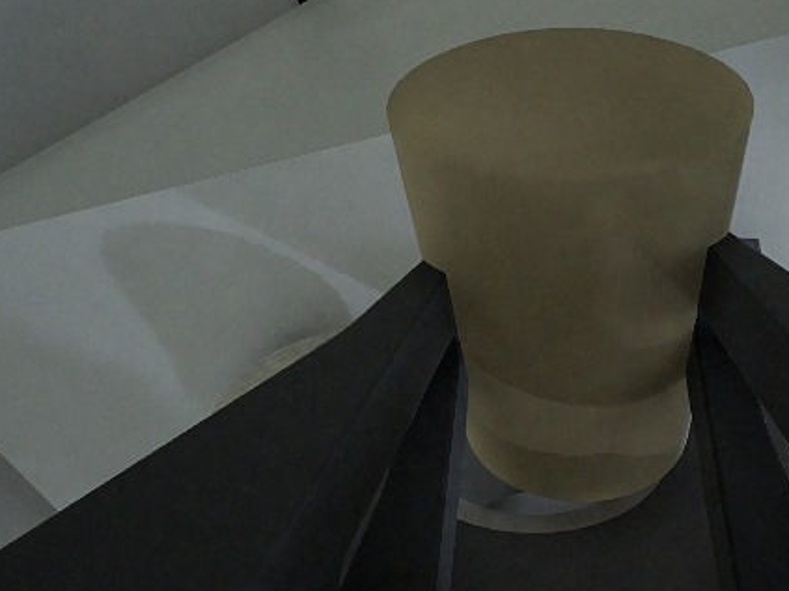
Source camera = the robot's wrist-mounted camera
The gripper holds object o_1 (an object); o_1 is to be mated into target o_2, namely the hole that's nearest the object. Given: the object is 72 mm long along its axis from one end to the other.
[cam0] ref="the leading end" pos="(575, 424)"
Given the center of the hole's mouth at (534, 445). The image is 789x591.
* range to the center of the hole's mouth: 14.6 cm
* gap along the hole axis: 10 mm
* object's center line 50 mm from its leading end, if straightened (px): (567, 187)

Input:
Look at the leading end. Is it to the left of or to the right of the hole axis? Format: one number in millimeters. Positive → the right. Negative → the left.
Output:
9

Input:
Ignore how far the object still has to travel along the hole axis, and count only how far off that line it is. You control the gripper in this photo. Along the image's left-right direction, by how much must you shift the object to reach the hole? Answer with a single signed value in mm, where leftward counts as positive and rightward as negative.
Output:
+9 mm

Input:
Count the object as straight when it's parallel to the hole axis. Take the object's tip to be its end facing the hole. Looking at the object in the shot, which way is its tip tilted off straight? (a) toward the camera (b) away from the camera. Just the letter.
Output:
b

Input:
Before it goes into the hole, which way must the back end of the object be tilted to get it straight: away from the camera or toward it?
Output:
The back end must be tilted 12.9° away from the camera.

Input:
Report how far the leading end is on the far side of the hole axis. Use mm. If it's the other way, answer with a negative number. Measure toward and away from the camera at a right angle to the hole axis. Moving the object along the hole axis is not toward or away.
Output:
-5
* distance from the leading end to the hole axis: 10 mm
